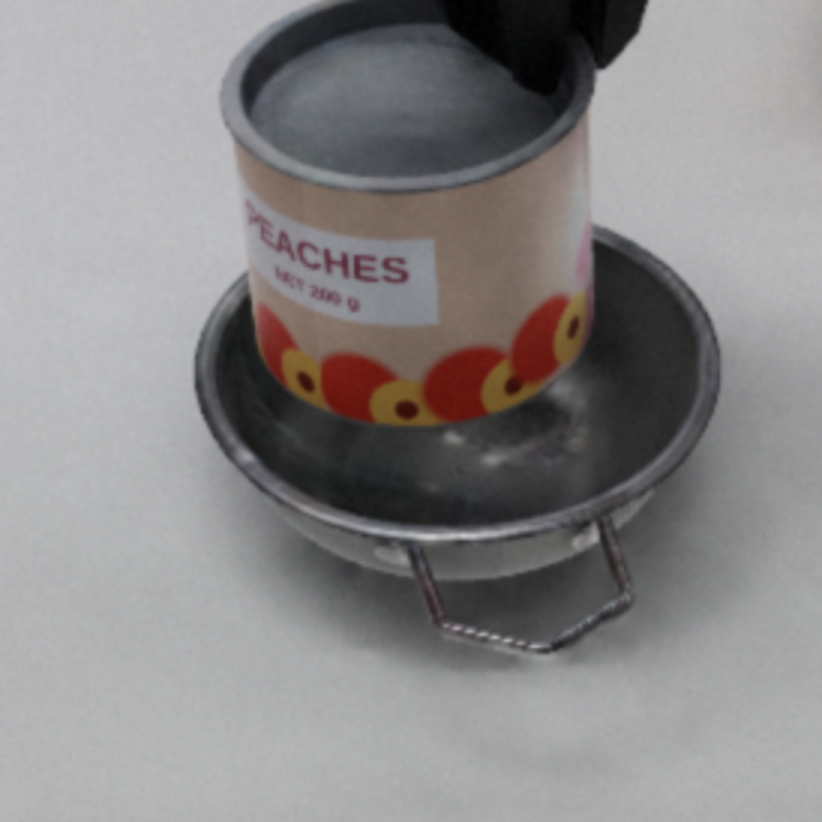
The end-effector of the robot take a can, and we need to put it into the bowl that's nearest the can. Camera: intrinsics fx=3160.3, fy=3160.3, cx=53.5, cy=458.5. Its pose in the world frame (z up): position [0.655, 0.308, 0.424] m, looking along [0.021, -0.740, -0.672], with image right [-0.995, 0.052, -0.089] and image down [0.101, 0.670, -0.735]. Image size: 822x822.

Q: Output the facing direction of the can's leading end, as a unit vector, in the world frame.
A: [-0.04, 0.03, -1.00]

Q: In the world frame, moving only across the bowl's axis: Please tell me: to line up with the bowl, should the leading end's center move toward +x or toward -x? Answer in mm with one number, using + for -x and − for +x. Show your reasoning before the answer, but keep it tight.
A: Move to the right ≈ 5.9 mm, along [-0.99, 0.14, 0.00]
Move further from the camera ≈ -6.9 mm, along [-0.14, -0.99, 0.00]
x: 5.9 × -0.99 + -6.9 × -0.14 = -4.9 mm
So: +4.9

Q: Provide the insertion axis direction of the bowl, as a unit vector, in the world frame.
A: [0.00, 0.00, -1.00]

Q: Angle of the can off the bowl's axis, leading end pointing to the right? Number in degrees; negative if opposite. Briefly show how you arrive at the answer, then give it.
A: Leading end at x=423, y=321
50 mm back along its center line: x=409, y=104
If it were straight, that would be at x=420, y=108
The difference has a component of 11.3 px to the left
At about 5.6 px/mm, that's 11.3 / 5.6 = 2.0 mm
Its tail end leans asin(2.0 / 50) = 2° that way, so its leading end points to the right
So: +2

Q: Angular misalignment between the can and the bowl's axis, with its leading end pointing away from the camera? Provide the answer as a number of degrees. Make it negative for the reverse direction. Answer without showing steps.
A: -2

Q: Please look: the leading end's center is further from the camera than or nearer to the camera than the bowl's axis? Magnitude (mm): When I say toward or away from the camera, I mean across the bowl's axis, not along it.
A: 6.9 mm further

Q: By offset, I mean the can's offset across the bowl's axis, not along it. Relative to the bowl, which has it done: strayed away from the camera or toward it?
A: away

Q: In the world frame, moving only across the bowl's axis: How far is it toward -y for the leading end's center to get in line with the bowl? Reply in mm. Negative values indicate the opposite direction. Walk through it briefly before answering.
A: Move to the right ≈ 5.9 mm, along [-0.99, 0.14, 0.00]
Move further from the camera ≈ -6.9 mm, along [-0.14, -0.99, 0.00]
y: 5.9 × 0.14 + -6.9 × -0.99 = 7.7 mm
So: -7.7

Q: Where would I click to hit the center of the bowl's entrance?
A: x=455, y=359

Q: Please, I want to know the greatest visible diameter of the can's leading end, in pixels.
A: 337

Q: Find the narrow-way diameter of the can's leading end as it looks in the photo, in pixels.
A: 208

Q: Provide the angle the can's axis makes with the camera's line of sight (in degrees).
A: 51

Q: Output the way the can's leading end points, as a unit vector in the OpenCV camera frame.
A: [0.13, 0.75, 0.65]

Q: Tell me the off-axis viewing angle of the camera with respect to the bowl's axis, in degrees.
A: 49

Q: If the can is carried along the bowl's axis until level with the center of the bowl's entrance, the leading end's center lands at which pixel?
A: x=423, y=336

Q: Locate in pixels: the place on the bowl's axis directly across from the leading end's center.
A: x=455, y=344
